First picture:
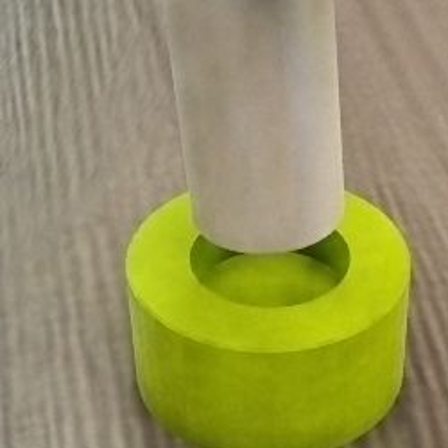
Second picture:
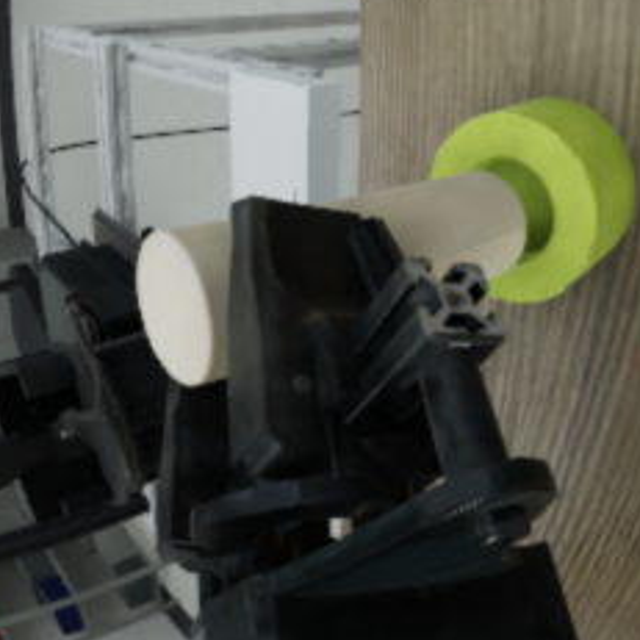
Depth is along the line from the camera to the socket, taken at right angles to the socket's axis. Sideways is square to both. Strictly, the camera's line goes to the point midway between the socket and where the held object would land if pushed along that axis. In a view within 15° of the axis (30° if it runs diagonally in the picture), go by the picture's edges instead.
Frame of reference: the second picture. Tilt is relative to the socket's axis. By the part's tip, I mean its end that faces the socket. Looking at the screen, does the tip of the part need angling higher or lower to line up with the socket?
Higher
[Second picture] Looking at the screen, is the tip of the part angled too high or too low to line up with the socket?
Too low
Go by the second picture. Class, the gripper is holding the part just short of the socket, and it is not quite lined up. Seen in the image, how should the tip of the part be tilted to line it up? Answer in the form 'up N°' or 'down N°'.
up 5°
